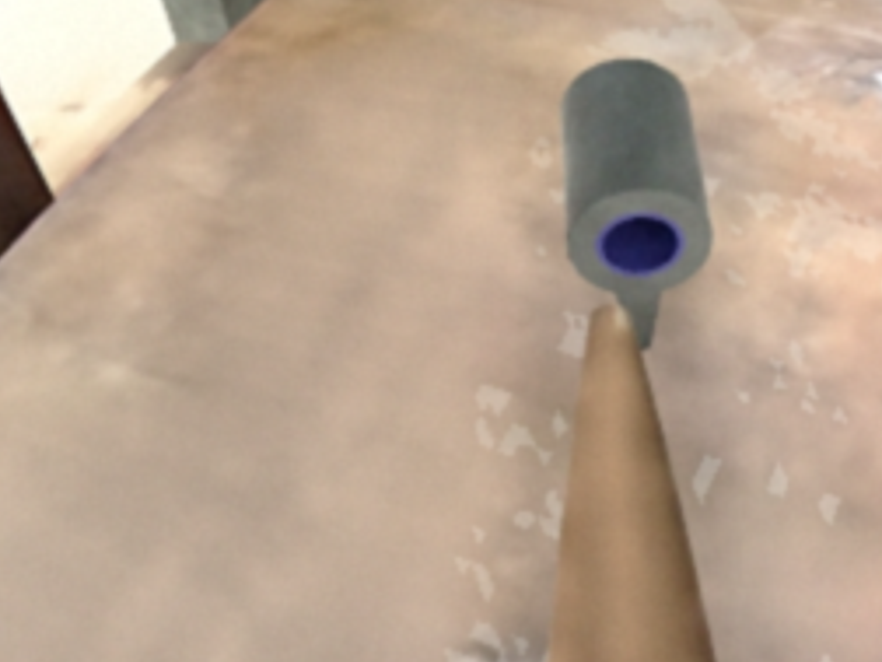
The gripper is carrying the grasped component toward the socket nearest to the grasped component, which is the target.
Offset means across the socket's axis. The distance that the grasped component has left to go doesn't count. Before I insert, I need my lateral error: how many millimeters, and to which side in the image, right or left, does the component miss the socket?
5.8 mm, left
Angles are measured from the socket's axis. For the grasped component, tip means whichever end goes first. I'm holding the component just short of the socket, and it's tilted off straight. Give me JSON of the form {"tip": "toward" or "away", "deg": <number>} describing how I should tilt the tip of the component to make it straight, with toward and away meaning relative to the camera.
{"tip": "toward", "deg": 2}
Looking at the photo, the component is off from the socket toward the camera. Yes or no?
Yes
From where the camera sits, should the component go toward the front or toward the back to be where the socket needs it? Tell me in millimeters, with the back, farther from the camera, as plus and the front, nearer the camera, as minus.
+3.1 mm
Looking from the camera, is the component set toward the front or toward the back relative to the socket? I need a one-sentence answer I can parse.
It is set toward the front.
